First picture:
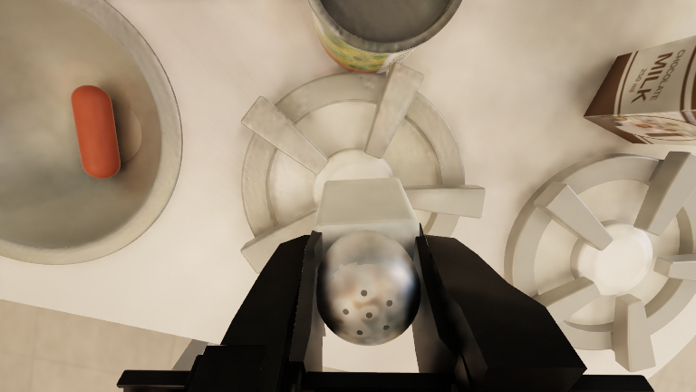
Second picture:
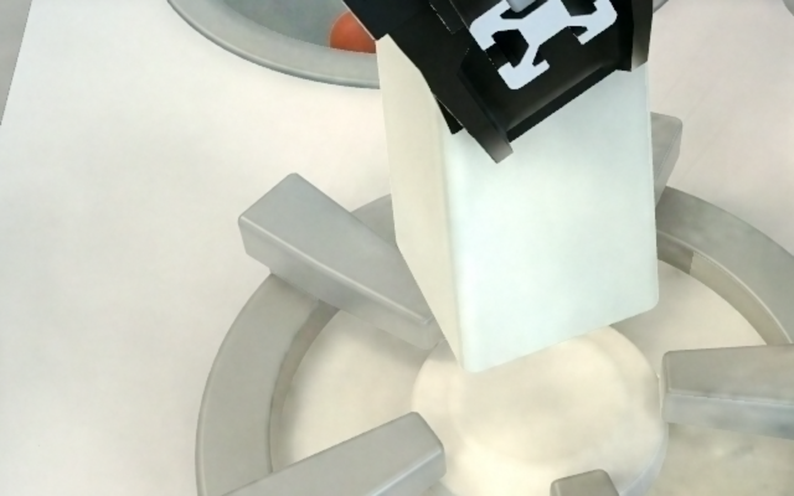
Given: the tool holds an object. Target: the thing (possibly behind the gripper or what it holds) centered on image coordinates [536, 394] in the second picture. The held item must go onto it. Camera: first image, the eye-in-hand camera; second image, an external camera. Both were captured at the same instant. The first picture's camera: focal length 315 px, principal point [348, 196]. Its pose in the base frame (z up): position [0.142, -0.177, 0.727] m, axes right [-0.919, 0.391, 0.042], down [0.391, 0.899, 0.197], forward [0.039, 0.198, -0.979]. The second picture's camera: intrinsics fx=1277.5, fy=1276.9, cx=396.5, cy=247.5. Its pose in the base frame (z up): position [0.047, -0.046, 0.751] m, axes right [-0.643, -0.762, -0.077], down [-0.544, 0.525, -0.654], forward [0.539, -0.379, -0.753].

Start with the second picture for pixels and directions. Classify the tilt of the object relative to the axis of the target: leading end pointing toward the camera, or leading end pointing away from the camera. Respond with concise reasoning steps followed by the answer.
Leading end at [522, 271]
20 mm back along its center line: [516, 182]
If it were straight, that would be at [522, 186]
The difference has a component of 4.8 px away from the camera
At about 4.77 px/mm, that's 4.8 / 4.77 = 1.0 mm
Its back end leans asin(1.0 / 20) = 3° that way, so its leading end points toward the camera
Answer: toward

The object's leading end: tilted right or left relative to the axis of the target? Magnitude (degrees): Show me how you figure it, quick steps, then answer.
Leading end at [522, 271]
20 mm back along its center line: [516, 182]
If it were straight, that would be at [522, 186]
The difference has a component of 6.4 px left
At about 6.61 px/mm, that's 6.4 / 6.61 = 1.0 mm
Its back end leans asin(1.0 / 20) = 3° that way, so its leading end points right
Answer: 3° right

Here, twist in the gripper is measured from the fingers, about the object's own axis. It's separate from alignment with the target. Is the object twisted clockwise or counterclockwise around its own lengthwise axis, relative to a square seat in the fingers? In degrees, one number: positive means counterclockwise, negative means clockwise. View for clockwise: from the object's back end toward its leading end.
2

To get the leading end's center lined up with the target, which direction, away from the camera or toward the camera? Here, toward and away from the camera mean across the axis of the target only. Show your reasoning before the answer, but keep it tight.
Leading end at [522, 271], target at [536, 394]
Gap along the axis ≈ 38.6 mm
Pushed straight on, it lands at [523, 403]
Its miss has a component of 9.5 px toward the camera
Scale that way ≈ 4.47 px/mm
Offset = 9.5 / 4.47 = 2.1 mm
Answer: away

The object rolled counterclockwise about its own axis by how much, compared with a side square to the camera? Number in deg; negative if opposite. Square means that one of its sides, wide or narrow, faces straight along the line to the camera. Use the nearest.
21

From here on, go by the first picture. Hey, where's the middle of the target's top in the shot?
[355, 192]

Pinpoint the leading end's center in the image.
[363, 215]

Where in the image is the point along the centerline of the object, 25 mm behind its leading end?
[364, 234]

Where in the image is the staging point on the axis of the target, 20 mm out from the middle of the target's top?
[357, 200]

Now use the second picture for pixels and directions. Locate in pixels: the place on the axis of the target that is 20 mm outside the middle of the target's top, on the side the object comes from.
[537, 329]

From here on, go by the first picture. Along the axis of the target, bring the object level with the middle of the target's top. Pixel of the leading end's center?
[357, 197]

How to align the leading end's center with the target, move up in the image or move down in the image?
up
